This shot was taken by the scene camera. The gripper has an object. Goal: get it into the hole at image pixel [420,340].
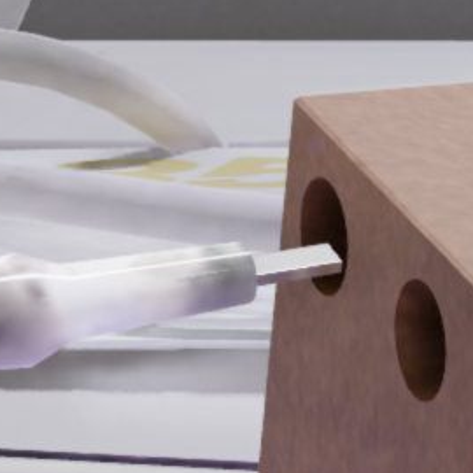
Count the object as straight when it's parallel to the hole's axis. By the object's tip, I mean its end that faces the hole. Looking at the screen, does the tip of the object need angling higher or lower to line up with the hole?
Lower

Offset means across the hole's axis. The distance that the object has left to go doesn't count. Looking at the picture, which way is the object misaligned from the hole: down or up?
Up

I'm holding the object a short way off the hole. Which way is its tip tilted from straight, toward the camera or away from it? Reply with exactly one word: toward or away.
away

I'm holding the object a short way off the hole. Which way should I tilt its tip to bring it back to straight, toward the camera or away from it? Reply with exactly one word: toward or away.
toward

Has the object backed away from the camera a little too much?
Yes

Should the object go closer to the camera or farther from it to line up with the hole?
Closer

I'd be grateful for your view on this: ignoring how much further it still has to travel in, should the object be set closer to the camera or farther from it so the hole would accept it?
closer
